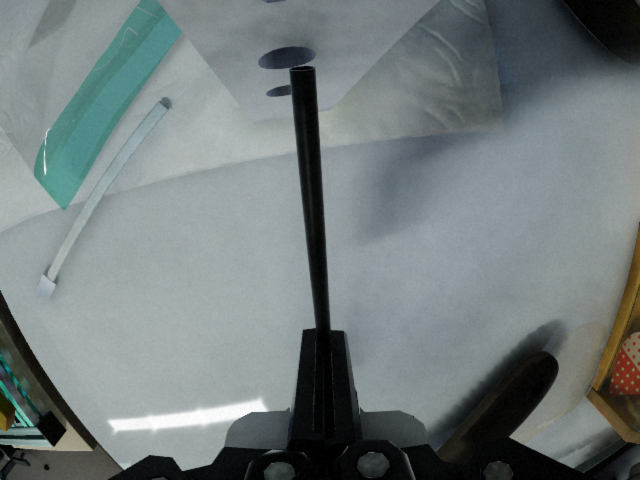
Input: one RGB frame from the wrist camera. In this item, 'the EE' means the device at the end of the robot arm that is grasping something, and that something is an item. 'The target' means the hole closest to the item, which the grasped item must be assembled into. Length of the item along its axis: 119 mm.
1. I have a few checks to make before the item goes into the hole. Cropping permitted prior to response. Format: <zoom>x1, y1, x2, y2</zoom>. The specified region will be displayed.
<zoom>160, 20, 460, 320</zoom>
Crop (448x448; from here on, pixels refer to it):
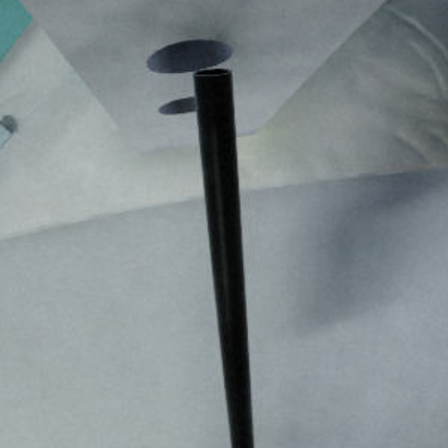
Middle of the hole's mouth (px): (190,57)
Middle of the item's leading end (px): (212,71)
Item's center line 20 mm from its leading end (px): (227,258)
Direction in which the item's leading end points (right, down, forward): [-0.06, -0.78, -0.63]
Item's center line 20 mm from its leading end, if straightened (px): (251,283)
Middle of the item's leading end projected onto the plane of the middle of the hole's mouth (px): (209,55)
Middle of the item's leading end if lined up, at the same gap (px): (193,74)

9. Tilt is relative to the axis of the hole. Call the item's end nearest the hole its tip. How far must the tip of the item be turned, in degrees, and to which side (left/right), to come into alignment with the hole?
5 degrees, left

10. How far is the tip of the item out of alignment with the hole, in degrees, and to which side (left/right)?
5 degrees, right

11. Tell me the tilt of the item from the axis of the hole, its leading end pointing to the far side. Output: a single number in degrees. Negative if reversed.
-24

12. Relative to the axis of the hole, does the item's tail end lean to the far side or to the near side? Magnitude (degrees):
24 degrees to the far side
